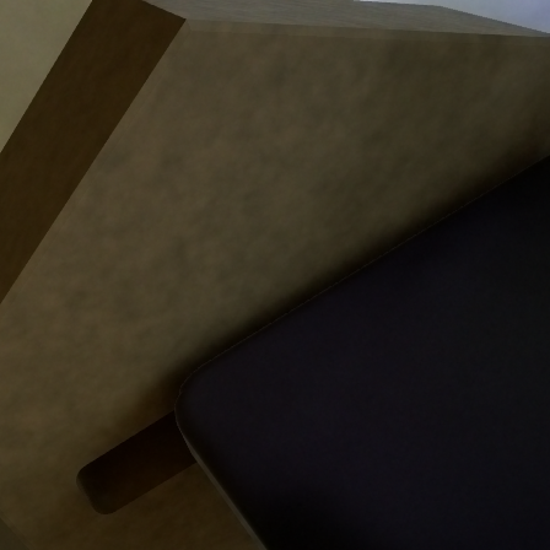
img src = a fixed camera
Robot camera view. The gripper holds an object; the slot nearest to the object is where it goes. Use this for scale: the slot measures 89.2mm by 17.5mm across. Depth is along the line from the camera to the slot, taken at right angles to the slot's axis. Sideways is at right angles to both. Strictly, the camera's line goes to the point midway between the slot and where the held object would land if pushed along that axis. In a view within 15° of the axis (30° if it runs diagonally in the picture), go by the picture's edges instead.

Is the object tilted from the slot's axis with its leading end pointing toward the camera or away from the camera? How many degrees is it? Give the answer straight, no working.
toward, 0.8 degrees
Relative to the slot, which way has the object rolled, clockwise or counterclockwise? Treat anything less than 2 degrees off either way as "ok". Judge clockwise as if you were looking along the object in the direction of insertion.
ok
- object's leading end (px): (370,280)
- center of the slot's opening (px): (289,372)
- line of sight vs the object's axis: 53.1 degrees
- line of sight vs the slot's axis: 52.7 degrees
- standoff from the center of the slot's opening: 3 mm
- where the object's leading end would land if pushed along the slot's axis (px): (359,272)
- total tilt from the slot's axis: 0.8 degrees
